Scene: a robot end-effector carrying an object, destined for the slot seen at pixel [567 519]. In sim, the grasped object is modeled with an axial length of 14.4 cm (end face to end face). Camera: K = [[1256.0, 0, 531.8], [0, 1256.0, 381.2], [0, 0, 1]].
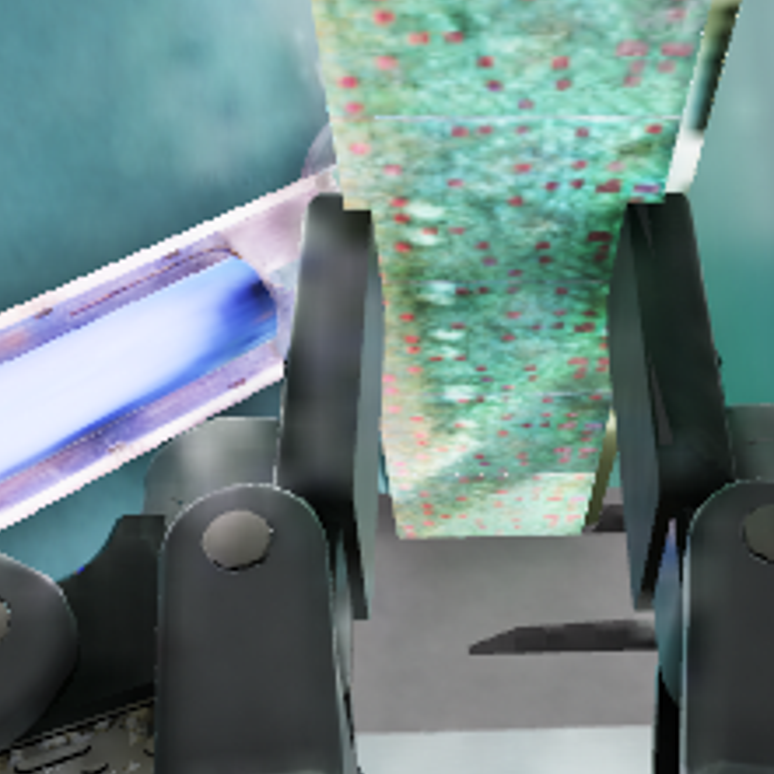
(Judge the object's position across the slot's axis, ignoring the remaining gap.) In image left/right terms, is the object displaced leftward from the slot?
Yes
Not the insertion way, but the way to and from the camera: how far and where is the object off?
3 mm too close to the camera
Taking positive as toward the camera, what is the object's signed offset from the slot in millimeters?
+3 mm
